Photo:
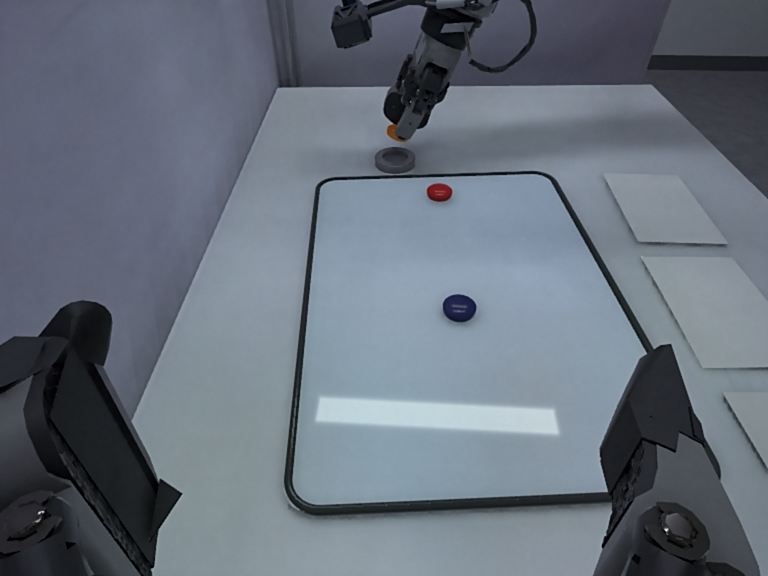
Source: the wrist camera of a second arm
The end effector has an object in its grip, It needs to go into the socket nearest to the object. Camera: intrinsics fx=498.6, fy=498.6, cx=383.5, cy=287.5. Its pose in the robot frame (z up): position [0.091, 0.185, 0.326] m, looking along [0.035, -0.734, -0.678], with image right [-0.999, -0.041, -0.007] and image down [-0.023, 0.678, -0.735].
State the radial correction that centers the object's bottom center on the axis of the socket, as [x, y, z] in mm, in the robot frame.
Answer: [2.3, -0.1, 0.0]
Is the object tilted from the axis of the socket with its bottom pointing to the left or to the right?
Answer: left
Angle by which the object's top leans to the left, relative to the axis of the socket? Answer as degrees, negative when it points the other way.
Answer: -20
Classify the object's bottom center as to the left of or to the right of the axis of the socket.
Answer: right
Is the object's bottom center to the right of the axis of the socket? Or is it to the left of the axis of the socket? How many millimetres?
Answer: 2.3 mm right
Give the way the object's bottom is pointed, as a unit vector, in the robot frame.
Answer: [0.34, 0.02, -0.94]
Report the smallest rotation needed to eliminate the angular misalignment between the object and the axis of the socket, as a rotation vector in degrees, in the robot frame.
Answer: [-1, 20, 0]
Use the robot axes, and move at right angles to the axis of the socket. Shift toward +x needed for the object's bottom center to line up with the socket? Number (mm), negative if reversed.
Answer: 2.3
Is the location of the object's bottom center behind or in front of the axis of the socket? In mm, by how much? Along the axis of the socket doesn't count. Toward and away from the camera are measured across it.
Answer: Can't tell exactly from this view: somewhere between 2.0 mm in front and 10.0 mm behind. I'd look again from closer, or from another side.
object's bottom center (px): (397,135)
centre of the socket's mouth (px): (395,156)
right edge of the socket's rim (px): (408,156)
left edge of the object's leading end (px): (386,132)
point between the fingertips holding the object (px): (398,135)
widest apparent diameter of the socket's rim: 26 px
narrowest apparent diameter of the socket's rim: 13 px
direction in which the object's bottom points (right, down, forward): [-0.33, 0.70, 0.63]
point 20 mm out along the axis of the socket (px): (395,142)
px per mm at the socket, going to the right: 0.8
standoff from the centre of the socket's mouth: 28.5 mm
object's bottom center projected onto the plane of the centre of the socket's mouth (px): (396,156)
